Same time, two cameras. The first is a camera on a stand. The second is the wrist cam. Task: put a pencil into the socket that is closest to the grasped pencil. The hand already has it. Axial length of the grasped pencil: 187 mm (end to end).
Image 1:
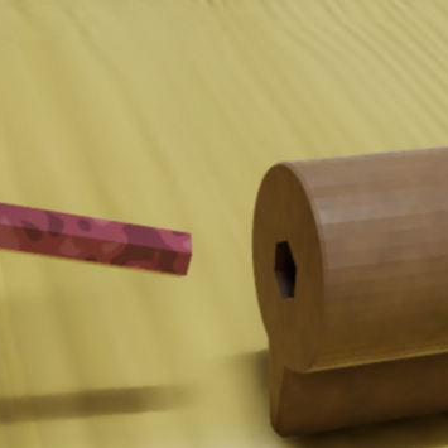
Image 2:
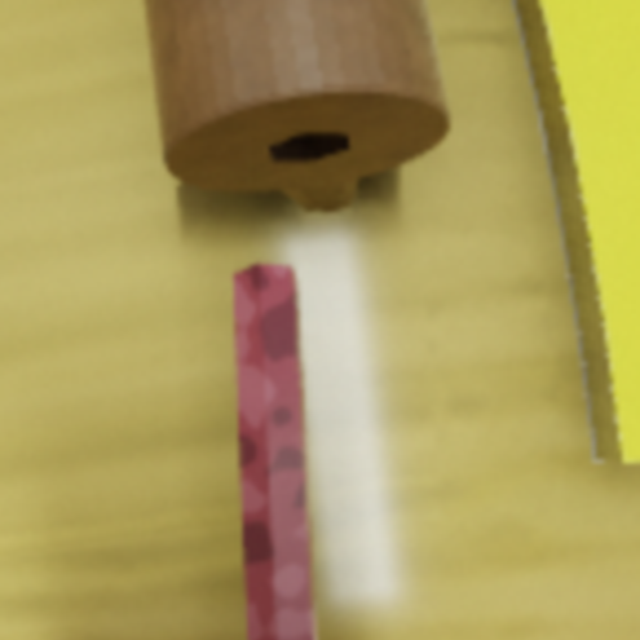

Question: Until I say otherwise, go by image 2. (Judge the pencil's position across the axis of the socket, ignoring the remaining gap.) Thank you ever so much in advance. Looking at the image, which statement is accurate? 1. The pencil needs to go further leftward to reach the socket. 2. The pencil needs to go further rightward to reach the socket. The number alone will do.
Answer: 2
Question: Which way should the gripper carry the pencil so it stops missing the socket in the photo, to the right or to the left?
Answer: It should carry it to the right.
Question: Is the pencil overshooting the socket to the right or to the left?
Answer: left
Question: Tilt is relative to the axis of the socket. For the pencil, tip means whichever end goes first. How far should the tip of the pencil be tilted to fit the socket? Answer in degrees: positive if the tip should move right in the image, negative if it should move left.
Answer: -5°
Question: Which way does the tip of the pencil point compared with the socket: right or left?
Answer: Right
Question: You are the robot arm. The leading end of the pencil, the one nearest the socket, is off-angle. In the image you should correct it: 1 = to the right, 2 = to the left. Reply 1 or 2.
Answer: 2
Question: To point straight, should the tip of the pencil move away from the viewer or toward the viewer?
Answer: toward
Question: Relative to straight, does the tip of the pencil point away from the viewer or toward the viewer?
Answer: away
